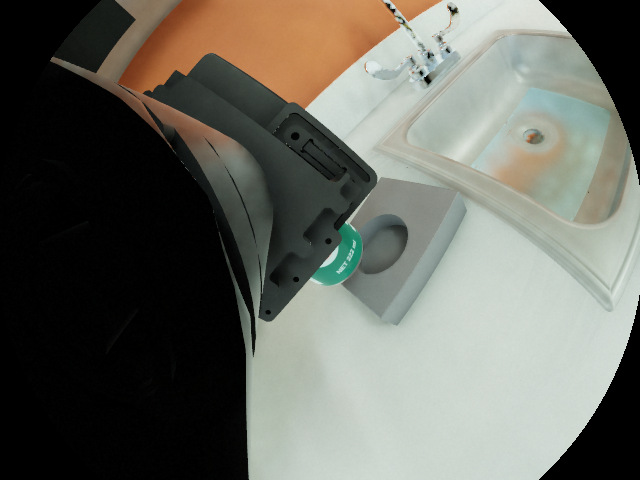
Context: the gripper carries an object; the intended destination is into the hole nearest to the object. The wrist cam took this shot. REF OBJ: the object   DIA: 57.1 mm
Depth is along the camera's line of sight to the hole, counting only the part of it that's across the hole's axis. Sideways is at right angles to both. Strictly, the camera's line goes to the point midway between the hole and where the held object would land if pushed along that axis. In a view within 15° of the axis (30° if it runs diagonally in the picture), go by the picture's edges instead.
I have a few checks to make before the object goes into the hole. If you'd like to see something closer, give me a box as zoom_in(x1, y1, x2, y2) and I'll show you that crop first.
zoom_in(280, 190, 460, 370)
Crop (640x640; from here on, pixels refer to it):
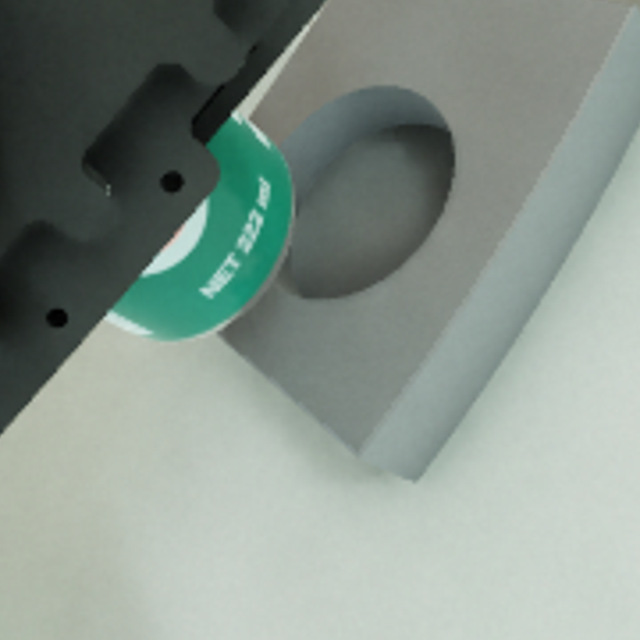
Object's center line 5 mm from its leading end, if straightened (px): (201, 235)
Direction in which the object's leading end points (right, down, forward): [0.69, 0.47, 0.56]
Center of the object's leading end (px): (214, 244)

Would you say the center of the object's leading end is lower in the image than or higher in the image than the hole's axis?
Lower

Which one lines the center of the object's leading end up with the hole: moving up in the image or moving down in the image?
Up
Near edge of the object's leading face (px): (267, 294)
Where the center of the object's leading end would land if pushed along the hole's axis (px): (255, 272)
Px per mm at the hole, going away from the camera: 2.8
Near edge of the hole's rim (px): (425, 240)

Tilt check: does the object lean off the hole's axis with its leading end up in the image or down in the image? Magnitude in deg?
0 deg

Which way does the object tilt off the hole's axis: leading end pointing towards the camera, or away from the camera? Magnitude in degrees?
Away, 1 deg
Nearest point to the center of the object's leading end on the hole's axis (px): (309, 154)
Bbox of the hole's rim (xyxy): [250, 85, 454, 299]

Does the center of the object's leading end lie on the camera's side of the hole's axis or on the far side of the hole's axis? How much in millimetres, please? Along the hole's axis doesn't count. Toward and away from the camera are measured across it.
Far side, 7.2 mm

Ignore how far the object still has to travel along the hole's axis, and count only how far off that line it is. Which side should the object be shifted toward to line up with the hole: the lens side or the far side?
the lens side
